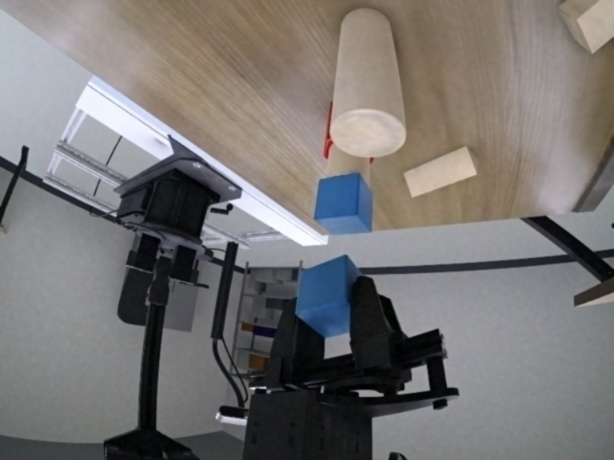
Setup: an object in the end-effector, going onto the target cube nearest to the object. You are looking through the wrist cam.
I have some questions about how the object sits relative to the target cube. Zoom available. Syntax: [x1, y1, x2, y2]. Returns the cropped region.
[250, 160, 440, 350]
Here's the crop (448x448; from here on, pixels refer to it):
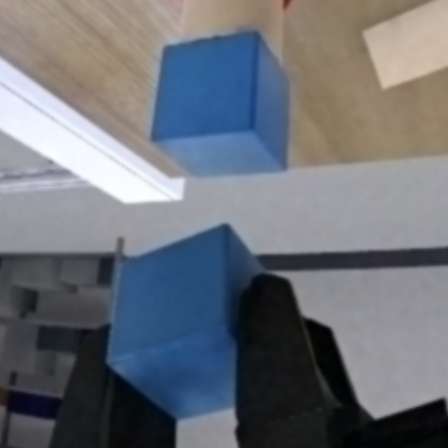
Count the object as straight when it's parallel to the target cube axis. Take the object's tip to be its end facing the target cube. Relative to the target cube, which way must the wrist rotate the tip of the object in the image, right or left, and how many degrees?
Right, 4 degrees
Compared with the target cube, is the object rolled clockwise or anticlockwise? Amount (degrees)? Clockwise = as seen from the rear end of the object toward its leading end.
7° anticlockwise
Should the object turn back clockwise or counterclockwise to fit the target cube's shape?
clockwise
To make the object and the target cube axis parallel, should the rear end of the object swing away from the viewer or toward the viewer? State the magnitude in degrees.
29° away
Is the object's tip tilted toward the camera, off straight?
No.
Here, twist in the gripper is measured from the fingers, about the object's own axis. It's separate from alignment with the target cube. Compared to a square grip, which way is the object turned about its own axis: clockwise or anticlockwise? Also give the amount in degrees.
3° clockwise
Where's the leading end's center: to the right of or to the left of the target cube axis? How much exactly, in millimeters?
1.8 mm left
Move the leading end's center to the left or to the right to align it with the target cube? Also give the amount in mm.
1.8 mm right
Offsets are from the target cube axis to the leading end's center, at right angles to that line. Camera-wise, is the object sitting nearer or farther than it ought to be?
nearer
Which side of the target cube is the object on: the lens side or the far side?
the lens side
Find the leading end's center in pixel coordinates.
(203, 279)
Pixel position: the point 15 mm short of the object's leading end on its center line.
(202, 329)
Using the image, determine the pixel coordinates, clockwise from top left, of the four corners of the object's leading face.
(116, 261), (228, 219), (285, 294), (181, 328)
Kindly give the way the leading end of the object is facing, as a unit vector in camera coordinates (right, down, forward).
[0.08, -0.65, 0.76]
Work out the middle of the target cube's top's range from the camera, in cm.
17.3 cm
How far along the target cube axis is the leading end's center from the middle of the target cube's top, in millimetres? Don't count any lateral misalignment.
33.4 mm
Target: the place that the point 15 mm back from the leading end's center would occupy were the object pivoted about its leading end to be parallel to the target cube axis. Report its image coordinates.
(196, 340)
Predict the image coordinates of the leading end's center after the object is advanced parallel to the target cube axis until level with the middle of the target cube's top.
(214, 151)
